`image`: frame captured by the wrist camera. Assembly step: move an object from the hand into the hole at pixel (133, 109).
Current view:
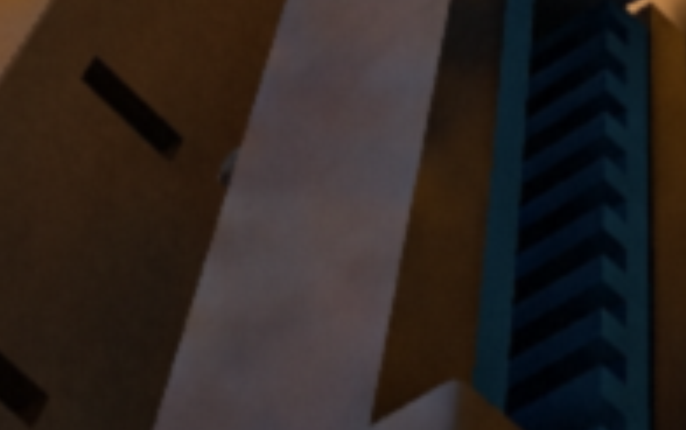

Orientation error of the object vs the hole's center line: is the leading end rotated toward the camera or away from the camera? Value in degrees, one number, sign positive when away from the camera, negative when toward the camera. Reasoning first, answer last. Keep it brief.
Leading end at (242, 192)
10 mm back along its center line: (337, 129)
If it were straight, that would be at (335, 140)
The difference has a component of 7.3 px away from the camera
At about 9.24 px/mm, that's 7.3 / 9.24 = 0.8 mm
Its rear end leans asin(0.8 / 10) = 5° that way, so its leading end points toward the camera
=> -5
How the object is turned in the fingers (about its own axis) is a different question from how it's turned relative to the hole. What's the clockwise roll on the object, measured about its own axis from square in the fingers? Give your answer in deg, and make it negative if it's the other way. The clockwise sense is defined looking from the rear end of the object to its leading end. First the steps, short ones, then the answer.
Across its leading end, its midline runs from (215, 170) to (268, 214)
Square in the fingers, that would run from (215, 171) to (268, 214)
So it's rolled about 1° clockwise
=> +1
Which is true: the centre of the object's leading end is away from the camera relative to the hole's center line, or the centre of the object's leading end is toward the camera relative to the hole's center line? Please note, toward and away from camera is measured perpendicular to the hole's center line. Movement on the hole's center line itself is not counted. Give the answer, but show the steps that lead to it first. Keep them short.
Leading end at (242, 192), hole at (133, 109)
Gap along the axis ≈ 4.0 mm
Pushed straight in, it lands at (207, 212)
Its miss has a component of 13.6 px away from the camera
Scale that way ≈ 9.65 px/mm
Offset = 13.6 / 9.65 = 1.4 mm
=> away
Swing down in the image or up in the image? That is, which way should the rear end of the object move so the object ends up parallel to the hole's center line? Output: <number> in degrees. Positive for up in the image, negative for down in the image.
-3
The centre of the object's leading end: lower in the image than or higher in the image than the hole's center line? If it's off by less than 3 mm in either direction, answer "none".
lower
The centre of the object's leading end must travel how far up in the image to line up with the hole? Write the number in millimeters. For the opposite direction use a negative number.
+9.2
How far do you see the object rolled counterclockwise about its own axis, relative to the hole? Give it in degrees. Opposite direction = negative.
+5
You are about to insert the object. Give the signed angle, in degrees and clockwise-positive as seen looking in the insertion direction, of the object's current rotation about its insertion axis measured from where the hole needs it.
-5°
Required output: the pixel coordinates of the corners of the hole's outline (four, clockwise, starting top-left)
(95, 54), (184, 139), (171, 164), (80, 79)
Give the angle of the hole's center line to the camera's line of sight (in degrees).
46°
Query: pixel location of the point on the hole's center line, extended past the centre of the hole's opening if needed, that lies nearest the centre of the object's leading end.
(167, 88)
